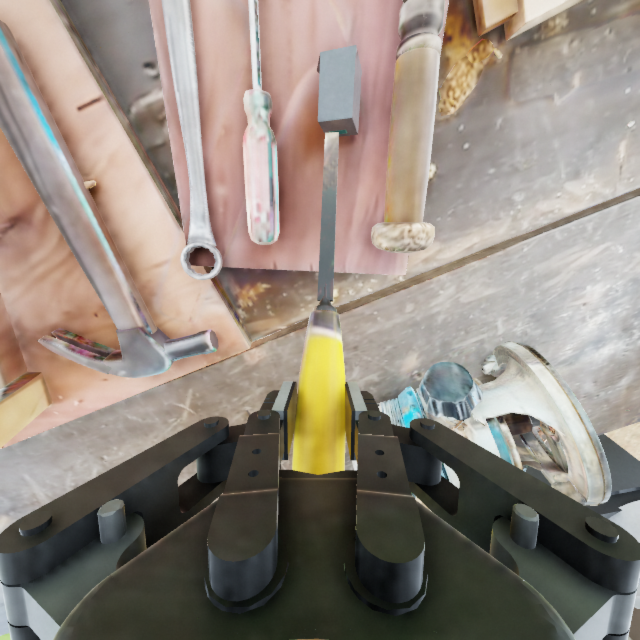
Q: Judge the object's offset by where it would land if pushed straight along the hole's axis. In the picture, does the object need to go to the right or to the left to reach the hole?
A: It needs to go to the right.
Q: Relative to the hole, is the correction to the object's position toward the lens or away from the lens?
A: Away from the lens
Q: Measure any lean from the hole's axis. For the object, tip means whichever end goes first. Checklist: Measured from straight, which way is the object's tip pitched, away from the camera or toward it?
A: The tip is pitched 19° away from the camera.
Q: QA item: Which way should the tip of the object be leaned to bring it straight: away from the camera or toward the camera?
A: The tip should be leaned 19° toward the camera.
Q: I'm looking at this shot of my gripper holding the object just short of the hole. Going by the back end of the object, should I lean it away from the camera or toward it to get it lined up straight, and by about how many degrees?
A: Away from the camera, 19°
